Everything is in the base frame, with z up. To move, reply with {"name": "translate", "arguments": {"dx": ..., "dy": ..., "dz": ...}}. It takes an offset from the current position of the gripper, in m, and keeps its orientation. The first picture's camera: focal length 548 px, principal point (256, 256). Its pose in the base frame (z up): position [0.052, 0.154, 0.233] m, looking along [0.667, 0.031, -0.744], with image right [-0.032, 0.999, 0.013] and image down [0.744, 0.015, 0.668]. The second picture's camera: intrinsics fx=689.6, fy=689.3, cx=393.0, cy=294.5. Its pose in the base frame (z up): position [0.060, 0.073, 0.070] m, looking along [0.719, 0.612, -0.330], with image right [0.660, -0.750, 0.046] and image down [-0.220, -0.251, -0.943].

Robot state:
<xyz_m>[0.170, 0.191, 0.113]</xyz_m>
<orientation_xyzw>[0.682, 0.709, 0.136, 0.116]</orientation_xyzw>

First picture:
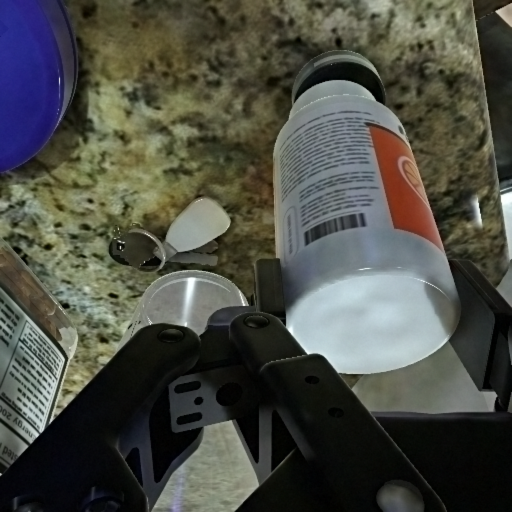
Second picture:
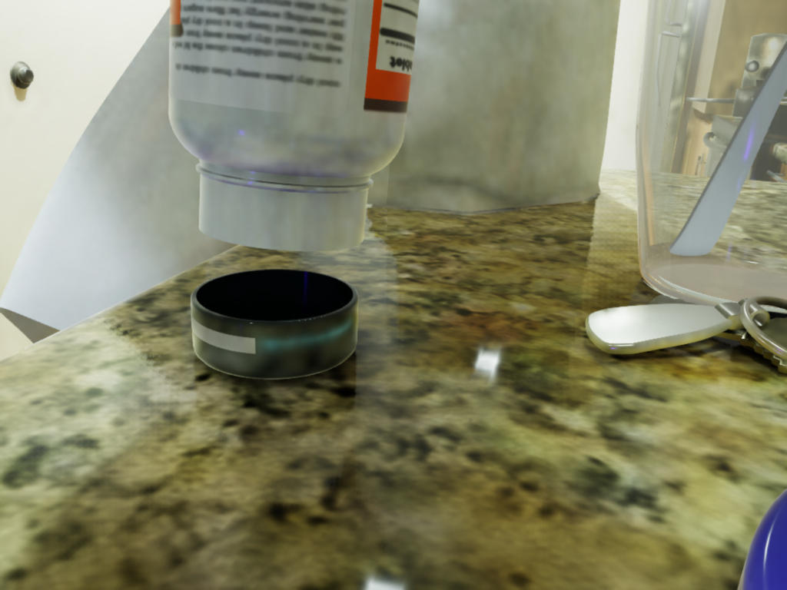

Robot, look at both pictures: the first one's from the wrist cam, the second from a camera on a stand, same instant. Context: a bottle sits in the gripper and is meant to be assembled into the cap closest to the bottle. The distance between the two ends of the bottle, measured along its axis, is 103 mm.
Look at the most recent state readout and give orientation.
[0.682, 0.709, 0.136, 0.116]

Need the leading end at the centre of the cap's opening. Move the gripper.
{"name": "translate", "arguments": {"dx": 0.002, "dy": 0.005, "dz": -0.016}}
